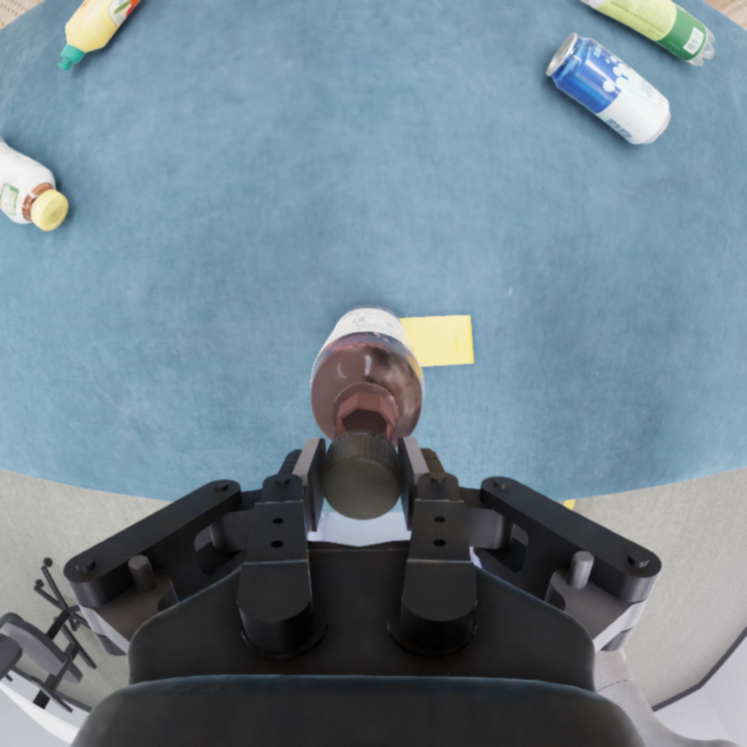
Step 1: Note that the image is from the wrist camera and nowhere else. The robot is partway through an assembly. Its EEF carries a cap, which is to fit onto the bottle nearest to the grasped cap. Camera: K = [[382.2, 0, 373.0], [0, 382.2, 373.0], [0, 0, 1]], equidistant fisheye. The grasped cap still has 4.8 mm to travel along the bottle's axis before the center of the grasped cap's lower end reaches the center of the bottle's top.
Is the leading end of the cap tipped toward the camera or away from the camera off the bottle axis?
toward
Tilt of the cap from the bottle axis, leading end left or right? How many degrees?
left, 1°
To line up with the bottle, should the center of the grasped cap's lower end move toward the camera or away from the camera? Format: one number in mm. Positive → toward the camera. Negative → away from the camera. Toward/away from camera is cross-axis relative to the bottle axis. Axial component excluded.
11
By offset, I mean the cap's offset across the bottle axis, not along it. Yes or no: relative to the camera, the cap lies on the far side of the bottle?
Yes
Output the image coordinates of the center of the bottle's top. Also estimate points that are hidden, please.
(364, 433)
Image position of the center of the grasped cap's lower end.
(362, 462)
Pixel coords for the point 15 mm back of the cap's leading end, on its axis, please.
(361, 484)
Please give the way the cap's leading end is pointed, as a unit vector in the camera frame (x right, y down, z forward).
[-0.02, -0.35, 0.94]
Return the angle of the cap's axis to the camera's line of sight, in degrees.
34°
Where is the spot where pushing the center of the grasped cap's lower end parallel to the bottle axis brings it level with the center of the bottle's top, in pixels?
(362, 456)
